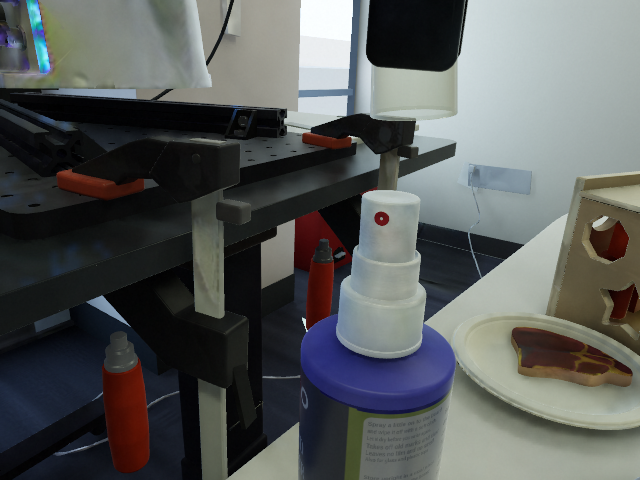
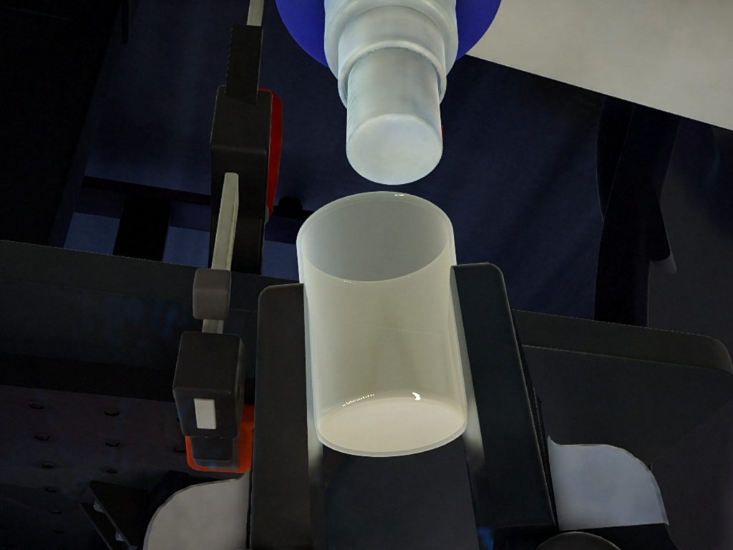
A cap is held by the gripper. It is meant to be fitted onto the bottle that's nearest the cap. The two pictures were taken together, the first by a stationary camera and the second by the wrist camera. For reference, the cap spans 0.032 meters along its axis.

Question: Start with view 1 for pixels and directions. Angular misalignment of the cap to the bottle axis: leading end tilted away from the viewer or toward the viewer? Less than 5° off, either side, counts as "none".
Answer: none
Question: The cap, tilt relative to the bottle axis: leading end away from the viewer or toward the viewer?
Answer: Away
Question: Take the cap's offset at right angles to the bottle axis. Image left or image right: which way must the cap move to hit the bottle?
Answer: Image left
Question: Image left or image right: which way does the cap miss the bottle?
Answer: Image right
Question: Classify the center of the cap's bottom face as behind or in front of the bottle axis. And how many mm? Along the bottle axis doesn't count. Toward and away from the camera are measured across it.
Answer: 3.2 mm behind
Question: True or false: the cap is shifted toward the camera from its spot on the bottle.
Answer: False
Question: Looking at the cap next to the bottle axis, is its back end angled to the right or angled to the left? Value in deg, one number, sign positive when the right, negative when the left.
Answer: -5
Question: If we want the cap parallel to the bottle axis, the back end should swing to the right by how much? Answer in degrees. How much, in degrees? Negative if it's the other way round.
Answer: +5
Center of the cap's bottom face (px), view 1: [413, 114]
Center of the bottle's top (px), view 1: [391, 196]
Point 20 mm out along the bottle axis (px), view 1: [397, 127]
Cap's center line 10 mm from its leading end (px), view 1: [413, 77]
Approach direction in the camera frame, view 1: [-0.04, 0.94, 0.34]
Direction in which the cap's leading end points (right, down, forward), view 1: [0.06, 0.93, 0.37]
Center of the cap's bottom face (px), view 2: [375, 240]
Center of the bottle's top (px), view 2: [394, 152]
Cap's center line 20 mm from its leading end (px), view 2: [385, 354]
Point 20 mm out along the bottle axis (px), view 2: [398, 238]
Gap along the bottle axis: 23.4 mm
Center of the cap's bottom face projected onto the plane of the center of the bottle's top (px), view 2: [373, 138]
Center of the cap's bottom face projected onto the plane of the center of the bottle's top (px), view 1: [404, 194]
